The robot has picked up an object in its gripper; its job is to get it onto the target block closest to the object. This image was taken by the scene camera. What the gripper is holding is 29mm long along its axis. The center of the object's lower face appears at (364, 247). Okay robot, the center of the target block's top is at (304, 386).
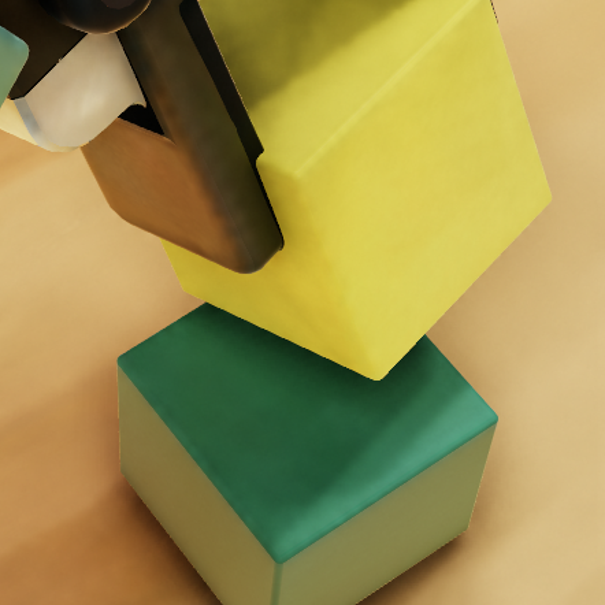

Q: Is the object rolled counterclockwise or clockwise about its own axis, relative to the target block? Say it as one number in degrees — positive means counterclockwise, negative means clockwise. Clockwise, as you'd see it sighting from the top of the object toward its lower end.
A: +13
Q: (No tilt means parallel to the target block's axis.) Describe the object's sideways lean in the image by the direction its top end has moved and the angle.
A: Left, 21°
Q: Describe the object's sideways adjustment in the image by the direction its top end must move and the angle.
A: Right, 21°
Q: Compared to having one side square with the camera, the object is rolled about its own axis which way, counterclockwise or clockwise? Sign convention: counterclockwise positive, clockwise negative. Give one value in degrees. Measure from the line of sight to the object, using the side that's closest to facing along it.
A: +35
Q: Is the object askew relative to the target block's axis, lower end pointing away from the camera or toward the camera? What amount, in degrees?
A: 14° toward
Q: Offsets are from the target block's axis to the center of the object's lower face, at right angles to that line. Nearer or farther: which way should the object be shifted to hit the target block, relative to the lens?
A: Nearer
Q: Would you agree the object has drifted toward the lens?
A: No
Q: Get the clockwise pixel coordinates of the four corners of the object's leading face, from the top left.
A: (181, 293), (351, 125), (556, 200), (379, 385)
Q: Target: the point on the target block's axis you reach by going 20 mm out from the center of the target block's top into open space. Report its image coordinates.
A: (315, 294)
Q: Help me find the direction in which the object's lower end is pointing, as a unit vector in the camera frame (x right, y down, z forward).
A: [0.39, 0.71, 0.58]
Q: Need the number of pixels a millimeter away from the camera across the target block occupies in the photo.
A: 8.3
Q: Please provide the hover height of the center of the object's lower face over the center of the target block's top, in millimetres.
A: 7.5
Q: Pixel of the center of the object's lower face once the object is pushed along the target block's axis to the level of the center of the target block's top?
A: (359, 282)
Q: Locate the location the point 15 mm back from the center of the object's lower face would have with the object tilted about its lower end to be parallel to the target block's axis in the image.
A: (375, 172)
